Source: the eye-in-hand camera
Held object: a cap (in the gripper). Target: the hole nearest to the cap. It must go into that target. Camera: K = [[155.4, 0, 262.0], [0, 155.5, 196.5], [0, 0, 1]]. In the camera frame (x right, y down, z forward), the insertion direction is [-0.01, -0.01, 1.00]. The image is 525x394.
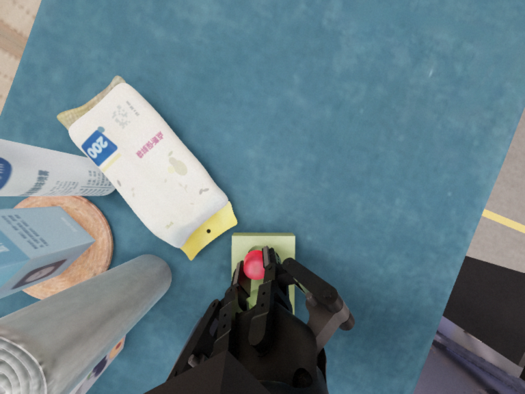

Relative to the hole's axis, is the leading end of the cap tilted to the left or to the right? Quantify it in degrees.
Left, 2°
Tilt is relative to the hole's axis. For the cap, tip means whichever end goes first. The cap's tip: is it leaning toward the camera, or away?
toward
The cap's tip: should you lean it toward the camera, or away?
away
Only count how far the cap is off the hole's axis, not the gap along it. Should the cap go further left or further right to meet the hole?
right
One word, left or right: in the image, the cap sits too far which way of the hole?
left
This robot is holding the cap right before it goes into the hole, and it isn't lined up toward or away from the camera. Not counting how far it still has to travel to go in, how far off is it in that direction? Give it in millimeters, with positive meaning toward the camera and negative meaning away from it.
+2.3 mm
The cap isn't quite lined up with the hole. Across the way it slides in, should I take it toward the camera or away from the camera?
away
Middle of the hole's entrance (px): (259, 257)
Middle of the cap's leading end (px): (256, 261)
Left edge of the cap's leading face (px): (244, 260)
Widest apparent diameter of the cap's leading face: 25 px
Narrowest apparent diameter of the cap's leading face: 21 px
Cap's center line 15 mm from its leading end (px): (256, 269)
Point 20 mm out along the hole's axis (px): (259, 263)
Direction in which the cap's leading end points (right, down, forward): [-0.03, -0.25, 0.97]
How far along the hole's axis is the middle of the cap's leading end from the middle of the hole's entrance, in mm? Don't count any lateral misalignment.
Unclear at this size: probably 9 to 32 mm. A closer look would help.
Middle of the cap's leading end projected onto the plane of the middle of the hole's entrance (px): (256, 255)
